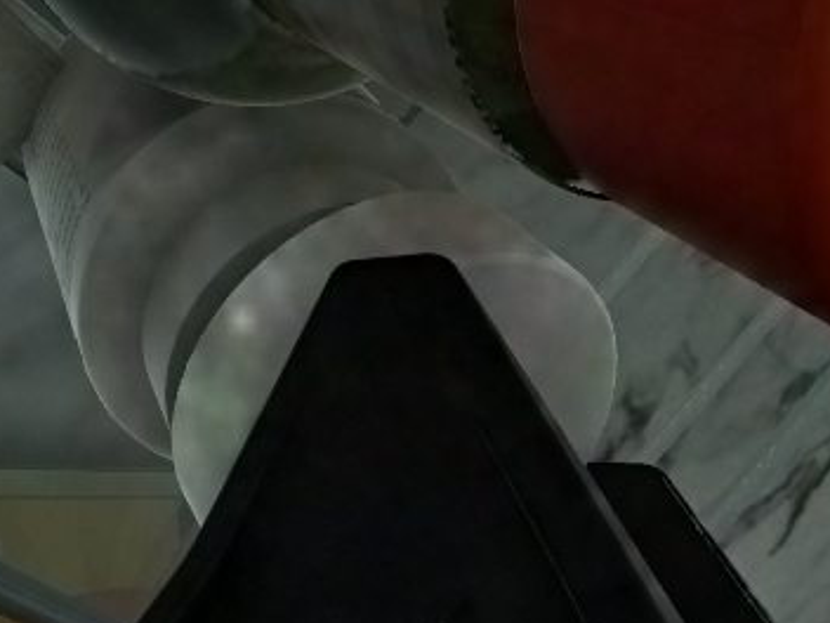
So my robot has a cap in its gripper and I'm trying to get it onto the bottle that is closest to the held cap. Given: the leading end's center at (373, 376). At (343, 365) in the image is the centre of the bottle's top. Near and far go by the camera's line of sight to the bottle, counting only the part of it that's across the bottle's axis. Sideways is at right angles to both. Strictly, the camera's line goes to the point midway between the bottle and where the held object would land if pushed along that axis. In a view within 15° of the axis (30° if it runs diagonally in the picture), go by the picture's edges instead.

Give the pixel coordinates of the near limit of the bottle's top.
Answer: (250, 241)
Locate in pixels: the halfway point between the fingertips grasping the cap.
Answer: (518, 374)
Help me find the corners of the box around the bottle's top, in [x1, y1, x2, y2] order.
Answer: [169, 202, 496, 518]
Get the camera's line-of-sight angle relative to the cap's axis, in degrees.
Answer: 46.5
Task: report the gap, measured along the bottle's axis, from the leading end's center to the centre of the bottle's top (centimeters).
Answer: 0.5
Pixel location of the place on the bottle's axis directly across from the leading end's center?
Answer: (359, 387)
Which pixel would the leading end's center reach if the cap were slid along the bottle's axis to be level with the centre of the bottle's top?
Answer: (358, 355)
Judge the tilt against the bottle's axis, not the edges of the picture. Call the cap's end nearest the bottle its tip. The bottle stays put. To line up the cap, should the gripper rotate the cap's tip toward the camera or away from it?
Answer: Rotate the tip 9.1° away from the camera.
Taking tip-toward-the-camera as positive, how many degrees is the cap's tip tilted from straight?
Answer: 9.1 degrees
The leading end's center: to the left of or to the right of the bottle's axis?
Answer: right
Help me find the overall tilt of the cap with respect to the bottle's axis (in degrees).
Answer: 9.2
